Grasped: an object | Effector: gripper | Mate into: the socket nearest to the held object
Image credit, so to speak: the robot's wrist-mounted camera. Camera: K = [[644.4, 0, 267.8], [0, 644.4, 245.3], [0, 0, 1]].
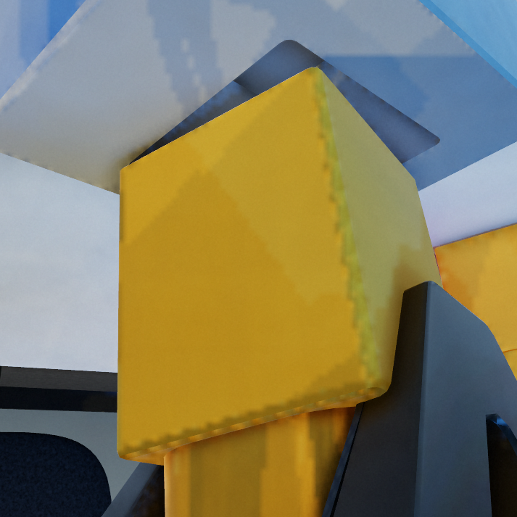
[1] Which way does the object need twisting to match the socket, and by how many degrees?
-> Counterclockwise, 13°
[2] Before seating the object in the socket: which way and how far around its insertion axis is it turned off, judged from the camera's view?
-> clockwise 13°
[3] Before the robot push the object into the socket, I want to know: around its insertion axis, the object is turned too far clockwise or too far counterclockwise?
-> Too far clockwise
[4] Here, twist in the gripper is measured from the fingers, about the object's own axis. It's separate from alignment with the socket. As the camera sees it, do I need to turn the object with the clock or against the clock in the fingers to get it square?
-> against
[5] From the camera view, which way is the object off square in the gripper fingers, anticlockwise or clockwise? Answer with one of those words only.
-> clockwise
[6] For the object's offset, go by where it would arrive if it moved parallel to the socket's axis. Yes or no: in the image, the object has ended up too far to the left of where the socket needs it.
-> Yes
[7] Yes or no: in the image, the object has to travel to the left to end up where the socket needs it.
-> No
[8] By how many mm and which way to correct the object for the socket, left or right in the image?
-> 1.9 mm right
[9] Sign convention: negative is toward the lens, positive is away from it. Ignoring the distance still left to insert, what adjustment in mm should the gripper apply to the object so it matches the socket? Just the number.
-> -1.5
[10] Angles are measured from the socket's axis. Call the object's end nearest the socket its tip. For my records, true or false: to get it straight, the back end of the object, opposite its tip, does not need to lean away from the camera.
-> False
